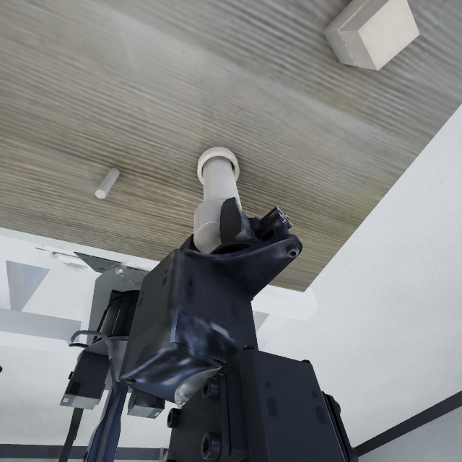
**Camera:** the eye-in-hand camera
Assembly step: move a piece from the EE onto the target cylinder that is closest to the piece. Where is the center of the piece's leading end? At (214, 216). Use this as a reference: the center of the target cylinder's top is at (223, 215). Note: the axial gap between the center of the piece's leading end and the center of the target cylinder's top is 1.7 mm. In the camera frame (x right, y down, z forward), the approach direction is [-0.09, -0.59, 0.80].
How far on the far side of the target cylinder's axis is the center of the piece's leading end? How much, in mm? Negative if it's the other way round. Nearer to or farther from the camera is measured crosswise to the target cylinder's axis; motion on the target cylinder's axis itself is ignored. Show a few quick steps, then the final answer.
Leading end at (214, 216), target cylinder at (223, 215)
Gap along the axis ≈ 1.7 mm
Pushed straight on, it lands at (214, 214)
Its miss has a component of 0.9 px towards the camera
Scale that way ≈ 1.13 px/mm
Offset = 0.9 / 1.13 = 0.8 mm
Answer: -0.8
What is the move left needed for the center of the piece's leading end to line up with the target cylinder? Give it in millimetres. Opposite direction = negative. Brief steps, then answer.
Leading end at (214, 216), target cylinder at (223, 215)
Gap along the axis ≈ 1.7 mm
Pushed straight on, it lands at (214, 214)
Its miss has a component of 9.2 px left
Scale that way ≈ 1.34 px/mm
Offset = 9.2 / 1.34 = 6.9 mm
Answer: -6.9
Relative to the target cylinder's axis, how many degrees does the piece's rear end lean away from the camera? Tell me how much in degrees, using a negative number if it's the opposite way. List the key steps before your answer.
Leading end at (214, 216)
20 mm back along its center line: (215, 232)
If it were straight, that would be at (215, 232)
The difference has a component of 0.2 px towards the camera
At about 1.19 px/mm, that's 0.2 / 1.19 = 0.2 mm
Its rear end leans asin(0.2 / 20) = 1° that way, so its leading end points away from the camera
Answer: -1
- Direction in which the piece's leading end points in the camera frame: [-0.10, -0.58, 0.81]
